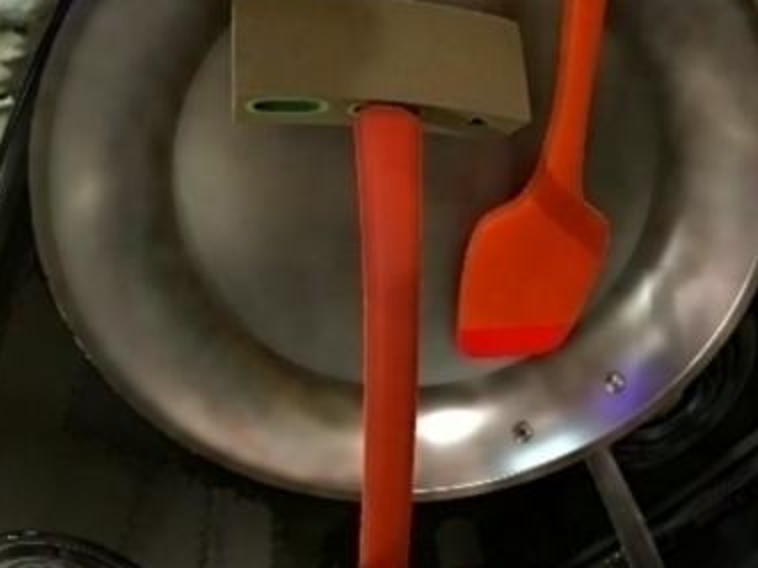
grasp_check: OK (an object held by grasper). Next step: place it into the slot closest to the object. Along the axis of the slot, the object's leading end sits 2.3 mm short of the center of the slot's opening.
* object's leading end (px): (387, 109)
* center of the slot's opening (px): (386, 111)
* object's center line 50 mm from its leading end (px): (391, 263)
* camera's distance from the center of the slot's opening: 18.8 cm
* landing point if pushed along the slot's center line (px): (386, 102)
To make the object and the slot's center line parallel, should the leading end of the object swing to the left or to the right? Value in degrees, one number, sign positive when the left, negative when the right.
+1
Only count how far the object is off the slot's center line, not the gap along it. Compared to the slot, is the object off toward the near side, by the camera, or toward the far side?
Toward the near side, 7 mm.
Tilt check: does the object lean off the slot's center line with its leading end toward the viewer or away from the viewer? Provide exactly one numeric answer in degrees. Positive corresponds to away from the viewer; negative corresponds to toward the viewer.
+6
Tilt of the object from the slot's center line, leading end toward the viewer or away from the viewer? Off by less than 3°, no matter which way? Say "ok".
away
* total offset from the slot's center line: 7 mm
